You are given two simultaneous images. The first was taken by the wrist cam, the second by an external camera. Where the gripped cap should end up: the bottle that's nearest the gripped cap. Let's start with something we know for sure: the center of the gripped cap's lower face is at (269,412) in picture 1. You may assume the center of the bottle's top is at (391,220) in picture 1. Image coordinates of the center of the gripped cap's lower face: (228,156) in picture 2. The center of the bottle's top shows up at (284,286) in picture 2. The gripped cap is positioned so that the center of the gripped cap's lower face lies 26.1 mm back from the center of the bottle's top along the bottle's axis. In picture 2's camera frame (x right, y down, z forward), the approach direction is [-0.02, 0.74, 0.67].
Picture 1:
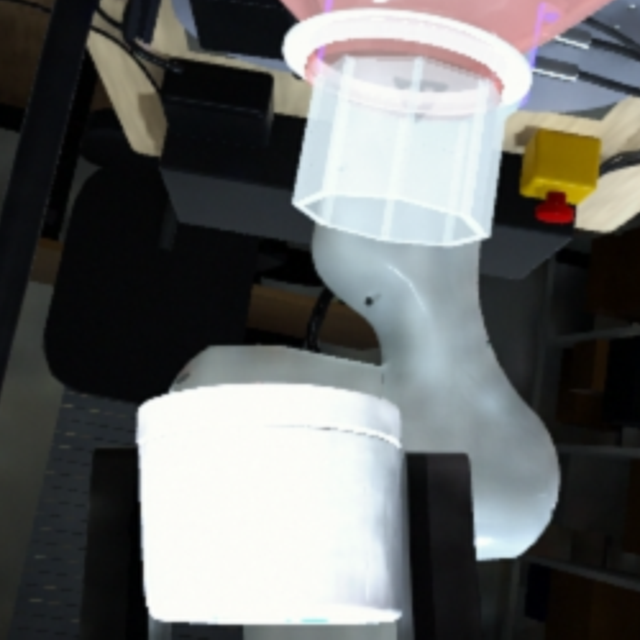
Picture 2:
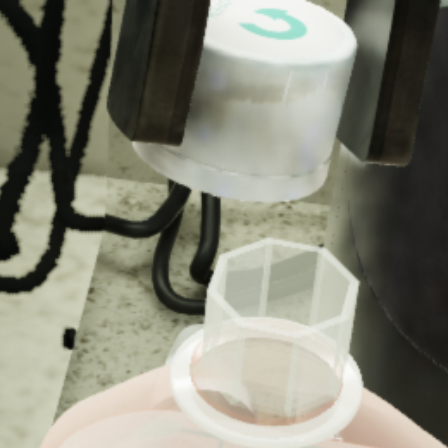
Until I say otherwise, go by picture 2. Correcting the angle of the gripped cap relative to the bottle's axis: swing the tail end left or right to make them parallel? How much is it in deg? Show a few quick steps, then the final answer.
Leading end at (228,156)
20 mm back along its center line: (256,38)
If it were straight, that would be at (238,49)
The difference has a component of 16.7 px right
At about 6.67 px/mm, that's 16.7 / 6.67 = 2.5 mm
Its tail end leans asin(2.5 / 20) = 7° that way, so its leading end points left
Answer: Left, 7°

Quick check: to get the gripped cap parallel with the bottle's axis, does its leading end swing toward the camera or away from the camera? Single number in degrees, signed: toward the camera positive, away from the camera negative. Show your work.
If it were straight, the gripped cap would be seen about 53° from end-on
It's seen about 65° from end-on
Its tail end leans 65 - 53 = 12° away from the camera, so its leading end points toward the camera
Answer: -12
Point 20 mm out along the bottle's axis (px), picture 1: (366,378)
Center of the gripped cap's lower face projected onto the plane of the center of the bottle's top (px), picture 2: (216,283)
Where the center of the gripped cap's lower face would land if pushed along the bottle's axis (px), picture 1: (307,203)
